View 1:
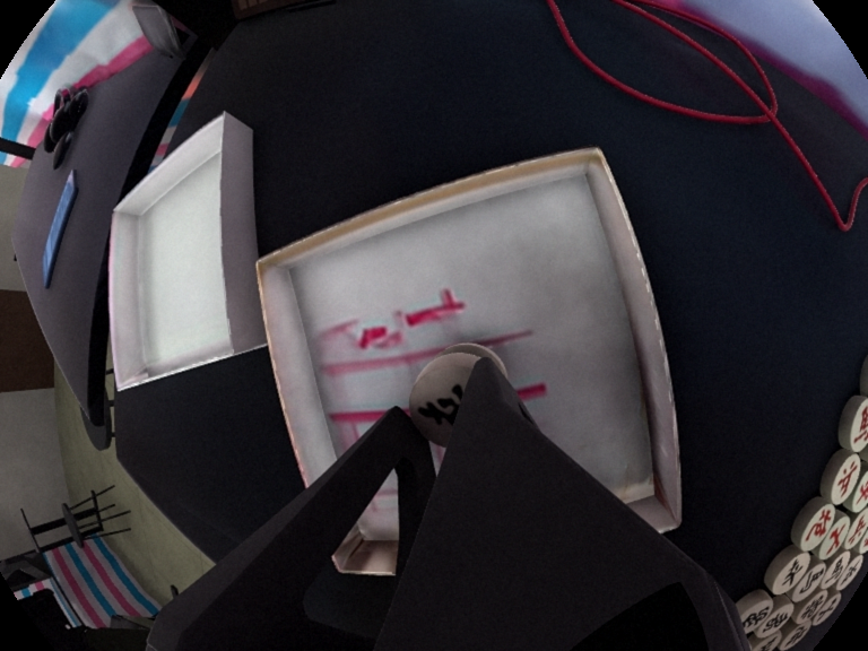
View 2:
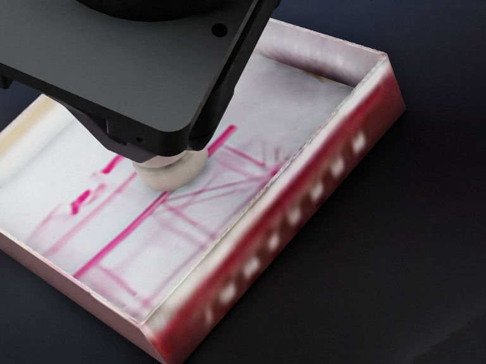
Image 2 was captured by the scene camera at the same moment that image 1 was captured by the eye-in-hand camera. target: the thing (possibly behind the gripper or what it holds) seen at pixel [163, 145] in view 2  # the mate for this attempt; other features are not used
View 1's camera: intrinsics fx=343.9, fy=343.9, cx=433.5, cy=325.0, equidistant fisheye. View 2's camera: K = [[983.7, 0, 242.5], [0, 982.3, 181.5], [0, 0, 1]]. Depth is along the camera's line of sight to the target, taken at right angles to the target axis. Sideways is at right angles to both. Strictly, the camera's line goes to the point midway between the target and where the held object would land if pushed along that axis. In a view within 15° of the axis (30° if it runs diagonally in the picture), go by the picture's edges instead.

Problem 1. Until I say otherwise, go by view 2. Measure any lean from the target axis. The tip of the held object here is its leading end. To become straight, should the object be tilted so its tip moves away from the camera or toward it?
It should be tilted so its tip moves toward the camera.
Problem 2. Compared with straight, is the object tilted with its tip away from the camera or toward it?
It's tilted with its tip away from the camera.
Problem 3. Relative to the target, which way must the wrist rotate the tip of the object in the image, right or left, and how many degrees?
Right, 6 degrees
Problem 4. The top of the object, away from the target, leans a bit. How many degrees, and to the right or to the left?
6° to the right
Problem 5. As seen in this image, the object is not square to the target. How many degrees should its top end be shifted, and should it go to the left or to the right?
6 degrees, to the left
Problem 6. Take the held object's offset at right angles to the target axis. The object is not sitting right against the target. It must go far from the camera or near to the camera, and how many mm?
Far from the camera, by 1.1 mm.
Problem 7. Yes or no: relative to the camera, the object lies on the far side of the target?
No
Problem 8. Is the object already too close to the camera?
Yes
